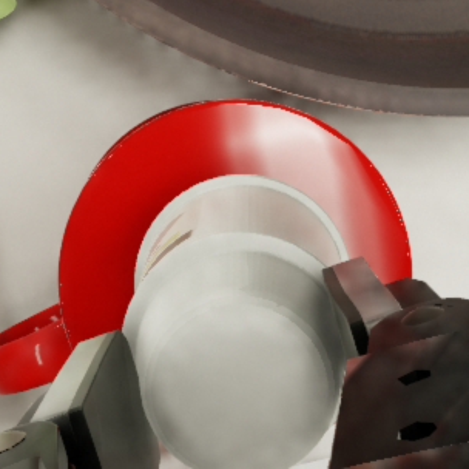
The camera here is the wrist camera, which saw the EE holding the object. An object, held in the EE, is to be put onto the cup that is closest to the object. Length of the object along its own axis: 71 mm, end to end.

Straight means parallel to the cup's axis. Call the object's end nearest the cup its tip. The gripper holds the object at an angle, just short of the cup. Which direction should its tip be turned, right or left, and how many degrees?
Left, 6 degrees
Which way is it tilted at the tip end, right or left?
right
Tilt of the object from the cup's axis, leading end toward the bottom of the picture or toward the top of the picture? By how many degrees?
Up, 6°
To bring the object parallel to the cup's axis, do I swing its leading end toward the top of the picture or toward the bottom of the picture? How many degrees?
Down, 6°
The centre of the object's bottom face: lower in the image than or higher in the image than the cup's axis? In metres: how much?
Higher, 0.0003 m
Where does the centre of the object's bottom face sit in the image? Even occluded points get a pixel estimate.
x=243, y=280
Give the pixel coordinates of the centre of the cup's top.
x=239, y=277
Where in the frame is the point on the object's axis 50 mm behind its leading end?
x=240, y=348
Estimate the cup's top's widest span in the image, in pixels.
360 px
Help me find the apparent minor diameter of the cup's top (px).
353 px
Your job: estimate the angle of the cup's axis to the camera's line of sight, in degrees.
8°
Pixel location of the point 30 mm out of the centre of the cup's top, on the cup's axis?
x=252, y=295
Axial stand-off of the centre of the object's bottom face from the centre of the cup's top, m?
Unclear when looking along the axis: roughly 0.0040 to 0.0250 m. A side view would help.
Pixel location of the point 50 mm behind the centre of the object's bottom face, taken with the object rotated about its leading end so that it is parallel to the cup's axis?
x=270, y=317
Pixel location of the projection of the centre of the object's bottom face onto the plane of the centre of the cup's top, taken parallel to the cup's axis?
x=239, y=276
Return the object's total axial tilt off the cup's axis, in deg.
8°
